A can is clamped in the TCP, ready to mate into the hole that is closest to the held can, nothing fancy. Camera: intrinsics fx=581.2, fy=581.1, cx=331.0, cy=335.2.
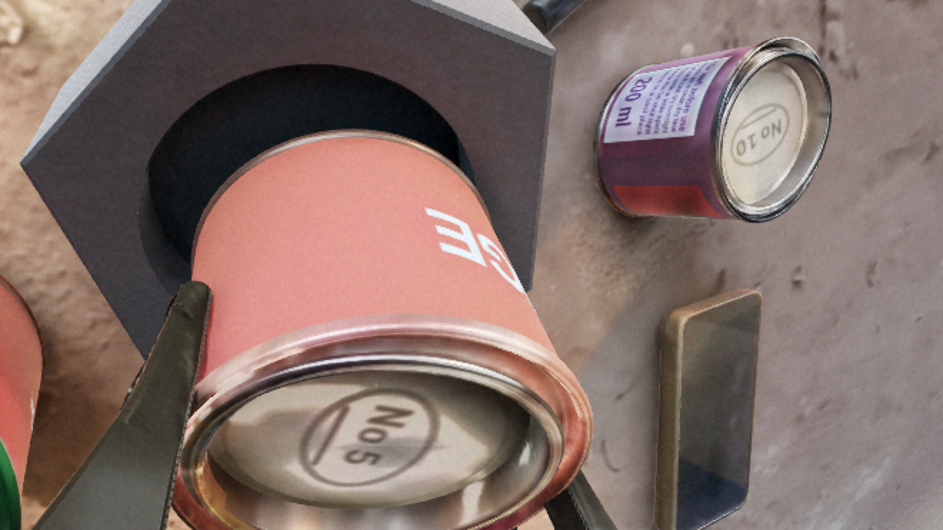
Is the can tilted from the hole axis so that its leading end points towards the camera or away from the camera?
Away
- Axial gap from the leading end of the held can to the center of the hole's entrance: 2.0 mm
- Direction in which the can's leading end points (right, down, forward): [-0.06, -0.69, 0.72]
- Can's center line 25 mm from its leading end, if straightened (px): (352, 341)
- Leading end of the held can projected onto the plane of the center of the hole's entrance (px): (342, 268)
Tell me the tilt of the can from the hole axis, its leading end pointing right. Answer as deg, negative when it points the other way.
1
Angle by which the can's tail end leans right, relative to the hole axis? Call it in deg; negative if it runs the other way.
-1
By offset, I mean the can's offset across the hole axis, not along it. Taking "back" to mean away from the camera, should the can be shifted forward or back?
forward
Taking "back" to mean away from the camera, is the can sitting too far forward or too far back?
too far back
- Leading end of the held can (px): (343, 273)
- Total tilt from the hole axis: 3°
